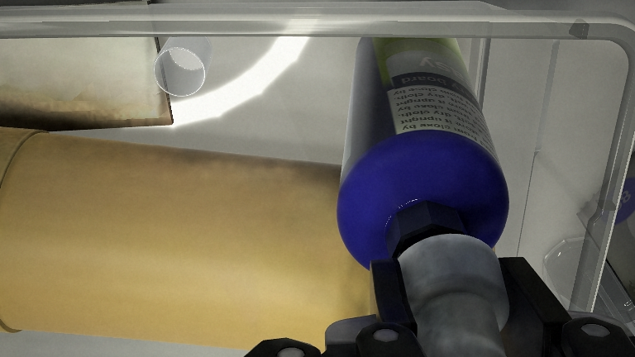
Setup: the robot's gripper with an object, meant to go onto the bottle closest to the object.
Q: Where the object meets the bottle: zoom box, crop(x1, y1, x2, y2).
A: crop(330, 147, 540, 357)
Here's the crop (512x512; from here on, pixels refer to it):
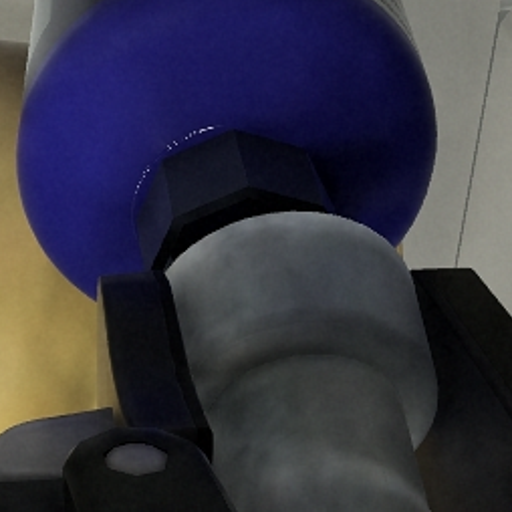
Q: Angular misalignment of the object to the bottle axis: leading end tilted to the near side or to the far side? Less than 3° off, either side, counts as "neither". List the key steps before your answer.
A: Leading end at (280, 310)
20 mm back along its center line: (316, 455)
If it were straight, that would be at (315, 440)
The difference has a component of 16.2 px to the far side
At about 7.87 px/mm, that's 16.2 / 7.87 = 2.1 mm
Its tail end leans asin(2.1 / 20) = 6° that way, so its leading end points to the near side
Answer: near side
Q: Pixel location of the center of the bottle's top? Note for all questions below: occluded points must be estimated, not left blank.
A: (249, 272)
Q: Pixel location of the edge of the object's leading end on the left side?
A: (151, 339)
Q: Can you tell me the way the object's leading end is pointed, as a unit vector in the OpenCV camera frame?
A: [-0.02, -0.57, 0.82]
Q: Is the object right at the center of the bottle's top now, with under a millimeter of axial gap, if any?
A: no
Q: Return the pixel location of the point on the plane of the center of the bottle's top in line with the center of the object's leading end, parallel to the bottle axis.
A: (268, 269)
